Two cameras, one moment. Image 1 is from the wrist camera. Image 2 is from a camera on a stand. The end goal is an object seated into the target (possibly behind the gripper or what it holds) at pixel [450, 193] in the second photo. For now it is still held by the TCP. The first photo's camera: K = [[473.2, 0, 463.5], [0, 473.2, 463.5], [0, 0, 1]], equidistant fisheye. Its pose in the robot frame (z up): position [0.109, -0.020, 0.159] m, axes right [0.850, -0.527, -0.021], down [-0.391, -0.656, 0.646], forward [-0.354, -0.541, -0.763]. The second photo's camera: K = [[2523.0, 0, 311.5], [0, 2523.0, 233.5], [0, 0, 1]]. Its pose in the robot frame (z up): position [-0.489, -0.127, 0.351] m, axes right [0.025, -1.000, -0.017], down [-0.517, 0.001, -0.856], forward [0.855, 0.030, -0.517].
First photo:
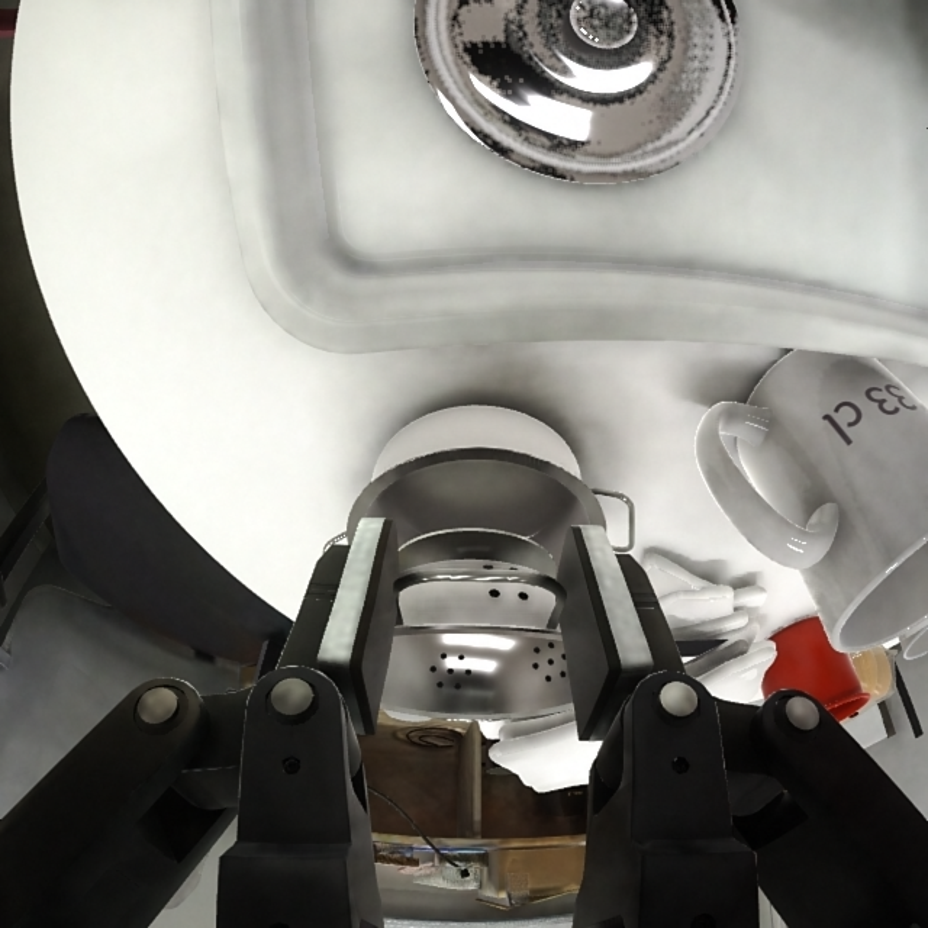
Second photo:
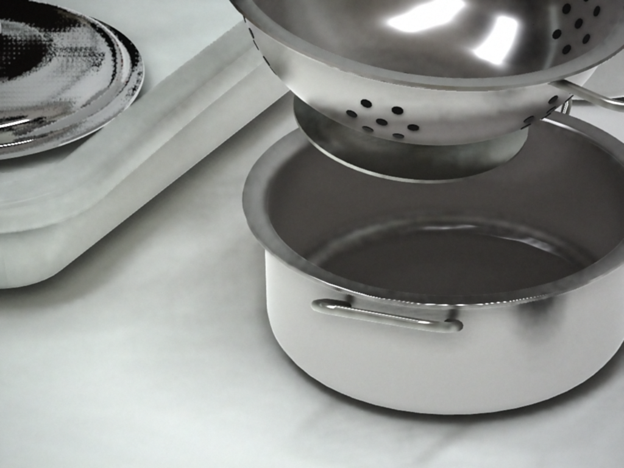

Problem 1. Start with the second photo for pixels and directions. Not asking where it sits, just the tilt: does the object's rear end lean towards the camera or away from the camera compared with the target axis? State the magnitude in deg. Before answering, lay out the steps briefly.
If it were straight, the object would be seen about 62° from end-on
It's seen about 57° from end-on
Its rear end leans 62 - 57 = 5° towards the camera, so its leading end points away from the camera
Final answer: 5 degrees towards
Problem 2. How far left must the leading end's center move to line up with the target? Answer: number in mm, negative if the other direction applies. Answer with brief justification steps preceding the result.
Leading end at (410, 116), target at (450, 193)
Gap along the axis ≈ 18.7 mm
Pushed straight in, it lands at (410, 184)
Its miss has a component of 40.1 px left
Scale that way ≈ 4.14 px/mm
Offset = 40.1 / 4.14 = 9.7 mm
Final answer: -9.7
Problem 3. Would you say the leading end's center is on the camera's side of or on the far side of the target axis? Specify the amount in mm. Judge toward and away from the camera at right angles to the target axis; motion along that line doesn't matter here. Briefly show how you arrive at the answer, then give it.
The second photo: leading end at (410, 116), target at (450, 193)
The first photo: leading end at (472, 574), target at (476, 551)
Let g be the gap along the axis, d the offset away from the second photo's camera, and s the offset to the right in the second photo
s ≈ -9.7 mm
In the second photo it looks 18.2 mm out along the axis: 0.86 g + 0.5 d = 18.2
In the first photo it looks -1.2 mm across the axis (right is positive): 0.87 d + 0.5 s = -1.2
Solving: g = 18.7 mm, d = 4.2 mm
Final answer: 4.2 mm to the far side
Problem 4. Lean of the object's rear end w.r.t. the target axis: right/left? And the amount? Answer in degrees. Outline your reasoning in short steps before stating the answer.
Leading end at (410, 116)
30 mm back along its center line: (426, 7)
If it were straight, that would be at (411, 2)
The difference has a component of 15.0 px right
At about 4.31 px/mm, that's 15.0 / 4.31 = 3.5 mm
Its rear end leans asin(3.5 / 30) = 7° that way, so its leading end points left
Final answer: 7 degrees right
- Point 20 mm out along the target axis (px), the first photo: (476, 594)
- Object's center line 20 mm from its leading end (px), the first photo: (471, 628)
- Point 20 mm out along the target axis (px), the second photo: (451, 120)
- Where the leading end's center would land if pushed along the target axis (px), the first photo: (473, 533)
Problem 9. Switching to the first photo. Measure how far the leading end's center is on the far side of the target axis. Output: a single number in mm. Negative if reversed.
-10.5
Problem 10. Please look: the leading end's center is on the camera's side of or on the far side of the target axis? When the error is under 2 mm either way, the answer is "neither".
Camera's side
